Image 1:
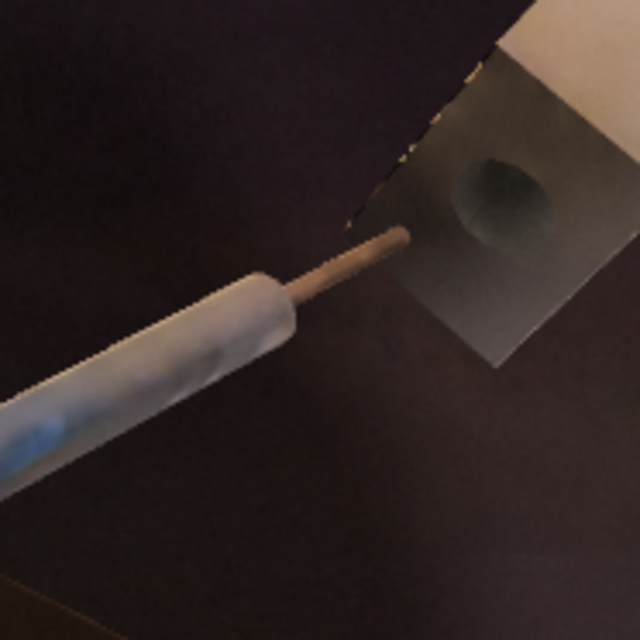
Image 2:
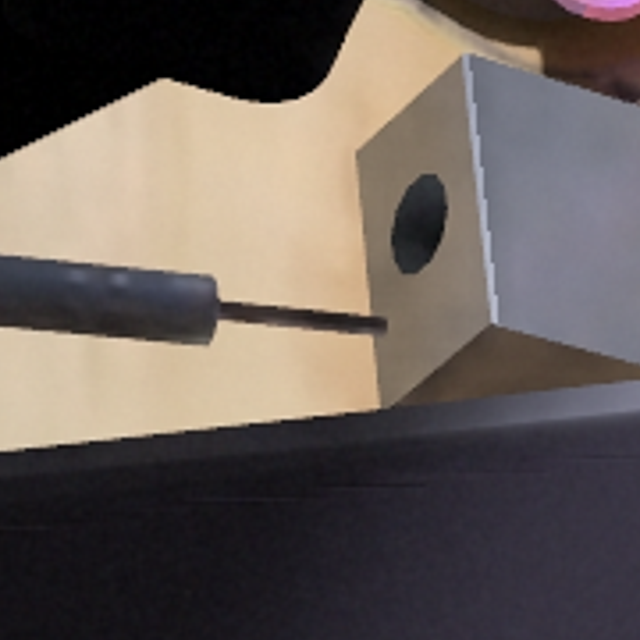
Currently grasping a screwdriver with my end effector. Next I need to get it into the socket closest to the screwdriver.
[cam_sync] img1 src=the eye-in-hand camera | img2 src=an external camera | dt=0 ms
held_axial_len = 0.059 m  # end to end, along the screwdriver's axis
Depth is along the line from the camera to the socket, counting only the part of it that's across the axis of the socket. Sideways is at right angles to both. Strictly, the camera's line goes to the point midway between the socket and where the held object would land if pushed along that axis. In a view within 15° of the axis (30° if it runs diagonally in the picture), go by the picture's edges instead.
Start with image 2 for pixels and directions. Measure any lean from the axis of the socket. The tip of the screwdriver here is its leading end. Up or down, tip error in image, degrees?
Up 9.1°
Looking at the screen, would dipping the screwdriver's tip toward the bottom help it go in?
Yes
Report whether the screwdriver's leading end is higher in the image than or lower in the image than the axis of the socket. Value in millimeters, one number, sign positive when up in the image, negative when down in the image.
-9
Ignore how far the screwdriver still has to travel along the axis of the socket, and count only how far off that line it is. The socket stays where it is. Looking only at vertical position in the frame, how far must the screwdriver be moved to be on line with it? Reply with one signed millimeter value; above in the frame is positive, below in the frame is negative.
+9 mm
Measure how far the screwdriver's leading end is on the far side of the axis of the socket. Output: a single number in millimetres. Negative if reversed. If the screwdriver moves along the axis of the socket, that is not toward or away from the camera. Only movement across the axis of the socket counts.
-2
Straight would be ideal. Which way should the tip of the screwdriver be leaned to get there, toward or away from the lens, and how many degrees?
Away from the lens, 11.7°
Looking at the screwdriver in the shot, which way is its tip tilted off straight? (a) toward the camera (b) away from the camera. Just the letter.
a
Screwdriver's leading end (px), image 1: (402, 235)
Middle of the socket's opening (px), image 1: (501, 206)
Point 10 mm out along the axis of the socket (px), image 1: (437, 282)
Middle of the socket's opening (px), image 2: (419, 224)
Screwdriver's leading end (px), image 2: (384, 327)
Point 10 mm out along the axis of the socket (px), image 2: (312, 194)
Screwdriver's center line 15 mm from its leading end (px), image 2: (201, 309)
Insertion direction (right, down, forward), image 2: [0.80, 0.23, 0.56]
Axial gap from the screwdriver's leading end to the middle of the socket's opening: 1 mm
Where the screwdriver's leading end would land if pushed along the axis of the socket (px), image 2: (399, 331)
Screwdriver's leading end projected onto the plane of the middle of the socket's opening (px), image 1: (410, 225)
